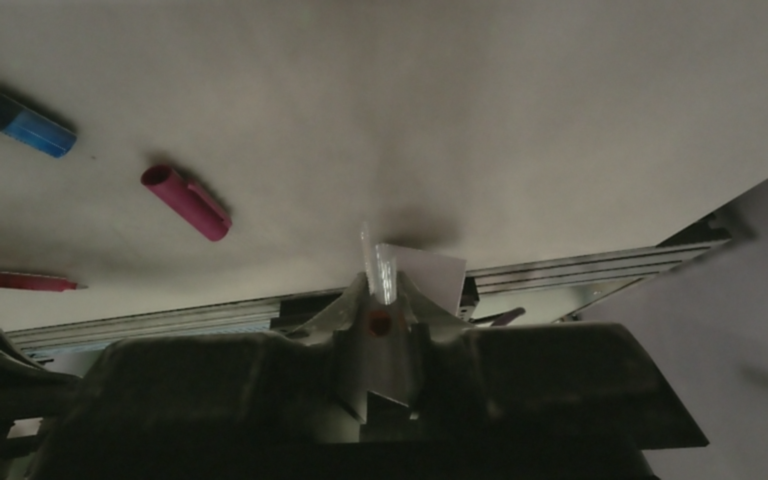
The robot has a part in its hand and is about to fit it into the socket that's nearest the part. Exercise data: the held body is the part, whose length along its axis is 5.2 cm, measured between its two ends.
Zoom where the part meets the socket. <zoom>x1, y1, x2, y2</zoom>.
<zoom>290, 220, 460, 390</zoom>
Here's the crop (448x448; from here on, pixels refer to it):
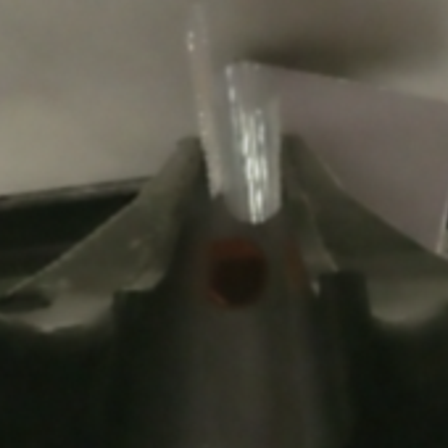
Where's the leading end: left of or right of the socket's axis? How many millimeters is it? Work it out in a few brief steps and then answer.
Leading end at (246, 195), socket at (227, 270)
Gap along the axis ≈ 8.0 mm
Pushed straight in, it lands at (254, 205)
Its miss has a component of 27.1 px right
Scale that way ≈ 4.47 px/mm
Offset = 27.1 / 4.47 = 6.1 mm
Final answer: right, 6.1 mm
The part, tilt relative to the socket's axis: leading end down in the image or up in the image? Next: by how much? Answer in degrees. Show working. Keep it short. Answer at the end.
Leading end at (246, 195)
50 mm back along its center line: (230, 28)
If it were straight, that would be at (171, 105)
The difference has a component of 79.9 px up in the image
At about 5.82 px/mm, that's 79.9 / 5.82 = 13.7 mm
Its back end leans asin(13.7 / 50) = 16° that way, so its leading end points down in the image
Final answer: down, 16°
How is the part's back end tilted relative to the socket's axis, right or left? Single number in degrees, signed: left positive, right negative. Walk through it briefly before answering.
Leading end at (246, 195)
50 mm back along its center line: (230, 28)
If it were straight, that would be at (171, 105)
The difference has a component of 51.1 px right
At about 6.27 px/mm, that's 51.1 / 6.27 = 8.1 mm
Its back end leans asin(8.1 / 50) = 9° that way, so its leading end points left
Final answer: -9
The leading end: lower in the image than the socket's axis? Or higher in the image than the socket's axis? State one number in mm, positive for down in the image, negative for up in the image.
-13.8
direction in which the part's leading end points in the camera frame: [0.05, 0.68, 0.73]
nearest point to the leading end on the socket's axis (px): (217, 263)
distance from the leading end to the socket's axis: 15.1 mm
